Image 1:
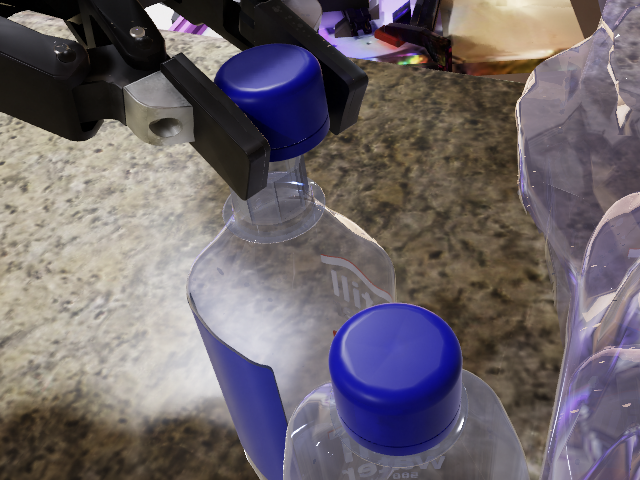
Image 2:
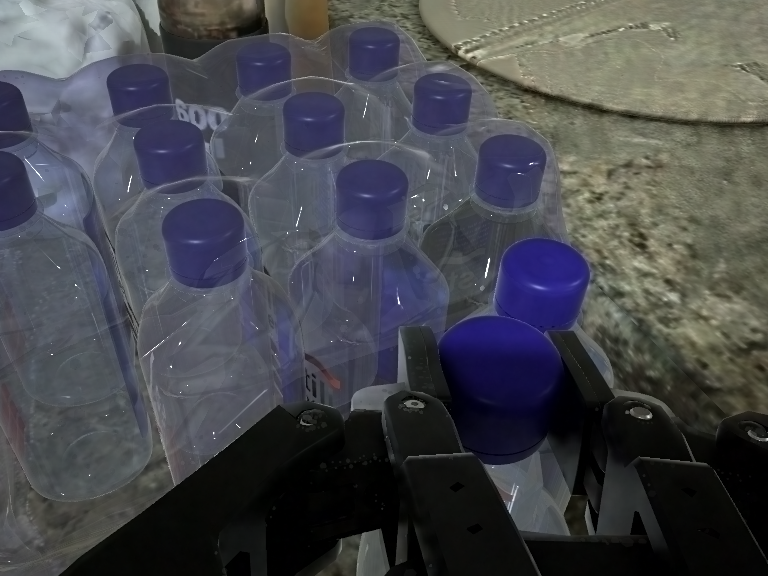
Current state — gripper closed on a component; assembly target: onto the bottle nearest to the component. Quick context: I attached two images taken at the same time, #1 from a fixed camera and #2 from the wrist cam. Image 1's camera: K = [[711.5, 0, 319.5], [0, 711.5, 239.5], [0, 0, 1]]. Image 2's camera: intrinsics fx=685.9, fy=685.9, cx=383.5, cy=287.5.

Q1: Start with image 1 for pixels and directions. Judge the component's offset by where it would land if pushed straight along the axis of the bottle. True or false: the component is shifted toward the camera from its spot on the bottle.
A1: True
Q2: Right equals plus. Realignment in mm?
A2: -6.0 mm
